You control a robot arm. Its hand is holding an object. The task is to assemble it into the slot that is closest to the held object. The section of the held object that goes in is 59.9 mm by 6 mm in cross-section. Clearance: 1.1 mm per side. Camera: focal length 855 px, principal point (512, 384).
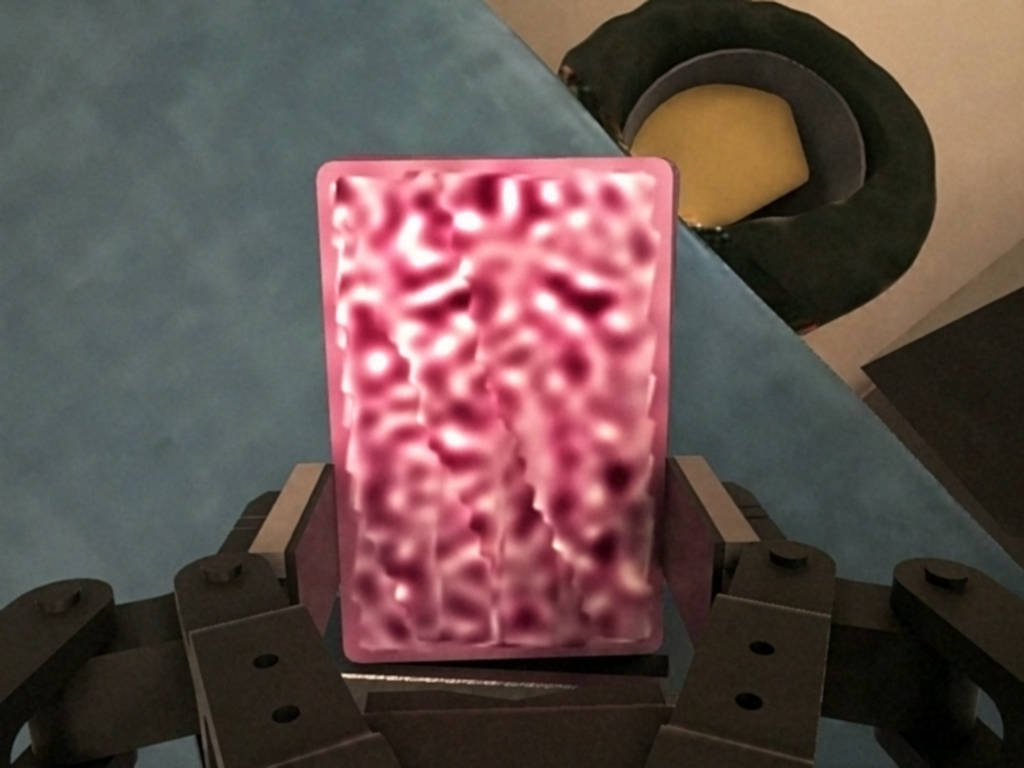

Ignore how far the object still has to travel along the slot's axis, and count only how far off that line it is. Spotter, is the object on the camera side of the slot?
No
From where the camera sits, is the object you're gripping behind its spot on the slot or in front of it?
Behind
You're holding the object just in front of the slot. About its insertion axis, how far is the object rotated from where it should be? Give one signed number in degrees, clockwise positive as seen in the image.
-7.9°
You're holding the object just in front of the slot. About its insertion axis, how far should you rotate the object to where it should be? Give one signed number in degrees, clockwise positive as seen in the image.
+7.9°
